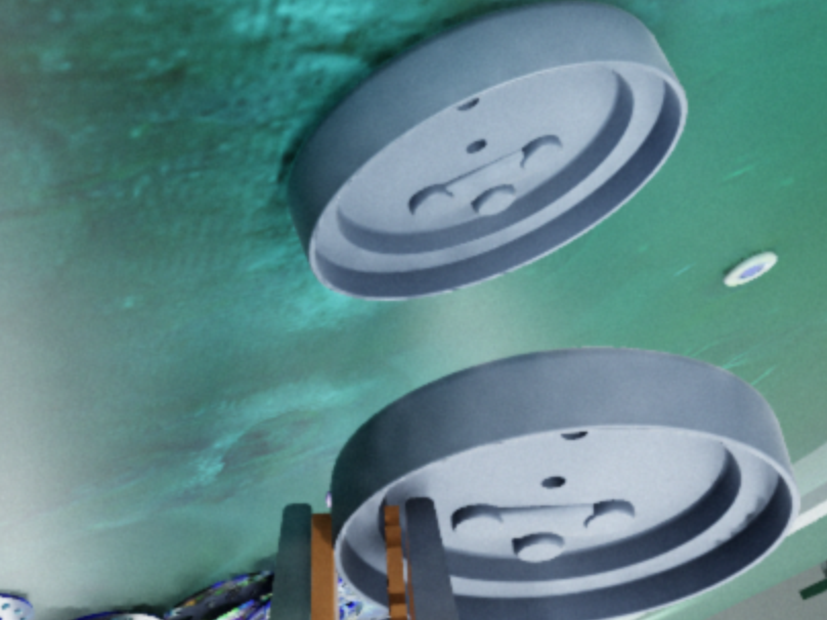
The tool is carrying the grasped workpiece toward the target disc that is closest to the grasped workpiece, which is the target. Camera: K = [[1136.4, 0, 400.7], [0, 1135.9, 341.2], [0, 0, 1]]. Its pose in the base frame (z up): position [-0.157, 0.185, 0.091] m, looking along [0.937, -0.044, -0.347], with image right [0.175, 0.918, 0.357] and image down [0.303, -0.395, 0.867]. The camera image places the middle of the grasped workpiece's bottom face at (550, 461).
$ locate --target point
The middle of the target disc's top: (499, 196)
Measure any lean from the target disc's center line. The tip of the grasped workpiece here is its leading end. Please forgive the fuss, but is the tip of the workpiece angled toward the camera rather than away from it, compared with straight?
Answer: No
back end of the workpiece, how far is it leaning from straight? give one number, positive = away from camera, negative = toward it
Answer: -17°
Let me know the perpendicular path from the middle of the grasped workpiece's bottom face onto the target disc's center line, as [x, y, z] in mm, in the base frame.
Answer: [0.7, 9.8, 0.0]
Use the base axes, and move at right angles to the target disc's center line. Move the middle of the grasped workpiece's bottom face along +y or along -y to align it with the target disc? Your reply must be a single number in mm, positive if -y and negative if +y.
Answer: -9.8
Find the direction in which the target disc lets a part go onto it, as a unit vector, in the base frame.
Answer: [0.00, 0.00, -1.00]
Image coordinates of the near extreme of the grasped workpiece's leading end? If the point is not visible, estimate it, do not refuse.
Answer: (509, 346)
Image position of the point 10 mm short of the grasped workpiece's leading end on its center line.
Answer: (560, 524)
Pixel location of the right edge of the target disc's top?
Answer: (689, 107)
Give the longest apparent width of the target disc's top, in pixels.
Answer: 410 px
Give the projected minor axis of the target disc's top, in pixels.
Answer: 176 px
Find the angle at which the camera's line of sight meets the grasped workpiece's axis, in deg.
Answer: 62 deg
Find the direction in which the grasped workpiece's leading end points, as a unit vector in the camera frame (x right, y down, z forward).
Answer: [-0.07, -0.82, 0.57]
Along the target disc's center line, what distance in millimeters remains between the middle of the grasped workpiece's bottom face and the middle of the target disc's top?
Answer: 42.3 mm
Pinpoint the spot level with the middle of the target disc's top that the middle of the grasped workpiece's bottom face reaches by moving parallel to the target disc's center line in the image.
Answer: (442, 219)
